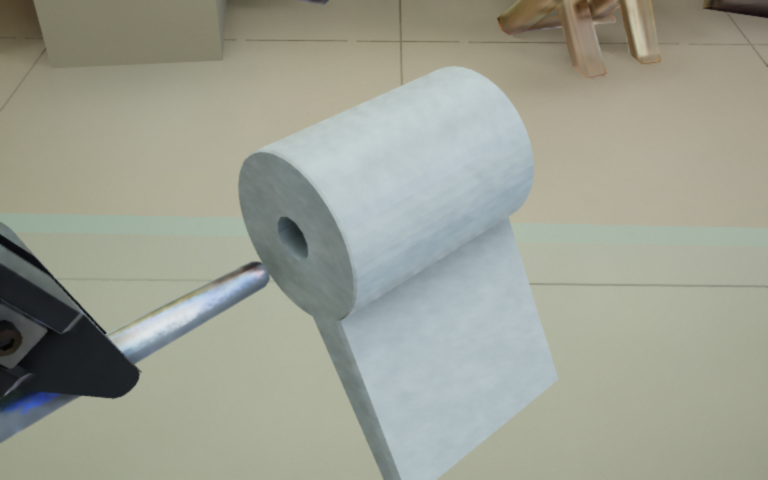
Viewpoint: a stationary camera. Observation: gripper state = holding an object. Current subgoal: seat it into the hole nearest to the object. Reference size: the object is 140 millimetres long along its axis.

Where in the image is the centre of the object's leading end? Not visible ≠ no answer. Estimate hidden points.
(264, 270)
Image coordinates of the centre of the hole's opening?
(292, 238)
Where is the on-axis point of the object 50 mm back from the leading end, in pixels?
(72, 375)
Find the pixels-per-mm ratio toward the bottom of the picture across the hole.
4.3
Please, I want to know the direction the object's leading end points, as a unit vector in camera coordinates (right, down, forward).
[0.73, -0.42, 0.54]
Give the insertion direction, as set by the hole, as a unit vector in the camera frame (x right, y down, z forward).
[0.73, -0.42, 0.53]
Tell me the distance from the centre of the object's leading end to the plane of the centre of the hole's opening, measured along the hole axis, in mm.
6 mm
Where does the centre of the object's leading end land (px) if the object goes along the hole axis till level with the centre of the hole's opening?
(282, 260)
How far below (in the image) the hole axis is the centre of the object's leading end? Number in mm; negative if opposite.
4
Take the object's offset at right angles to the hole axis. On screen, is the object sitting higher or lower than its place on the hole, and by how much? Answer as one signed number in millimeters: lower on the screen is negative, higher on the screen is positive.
-4 mm
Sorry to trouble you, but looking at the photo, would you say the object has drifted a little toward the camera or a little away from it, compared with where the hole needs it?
away
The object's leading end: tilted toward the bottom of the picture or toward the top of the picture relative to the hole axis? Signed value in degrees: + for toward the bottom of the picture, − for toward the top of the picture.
-0.1
